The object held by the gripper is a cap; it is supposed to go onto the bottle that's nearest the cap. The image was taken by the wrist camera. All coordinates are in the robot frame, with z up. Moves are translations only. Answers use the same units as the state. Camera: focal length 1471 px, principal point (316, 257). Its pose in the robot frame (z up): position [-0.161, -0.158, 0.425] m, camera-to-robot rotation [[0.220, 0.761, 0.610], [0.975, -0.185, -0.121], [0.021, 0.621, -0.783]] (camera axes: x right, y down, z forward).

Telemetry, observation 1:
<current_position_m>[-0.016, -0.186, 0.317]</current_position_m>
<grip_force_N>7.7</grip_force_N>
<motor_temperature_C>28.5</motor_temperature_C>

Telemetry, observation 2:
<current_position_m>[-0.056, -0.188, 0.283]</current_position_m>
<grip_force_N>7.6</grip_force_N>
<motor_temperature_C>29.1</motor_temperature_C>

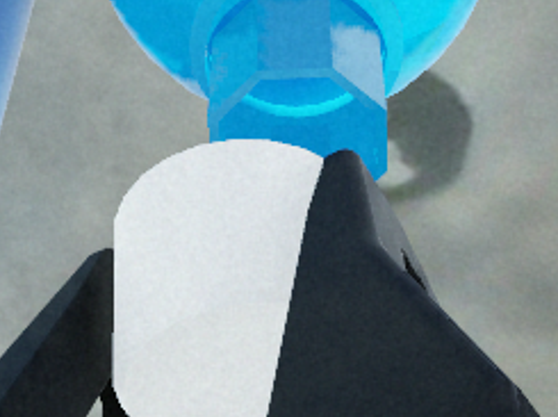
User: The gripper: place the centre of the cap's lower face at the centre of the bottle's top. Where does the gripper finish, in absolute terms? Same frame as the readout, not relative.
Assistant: [-0.053, -0.181, 0.261]

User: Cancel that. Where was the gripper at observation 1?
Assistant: [-0.016, -0.186, 0.317]
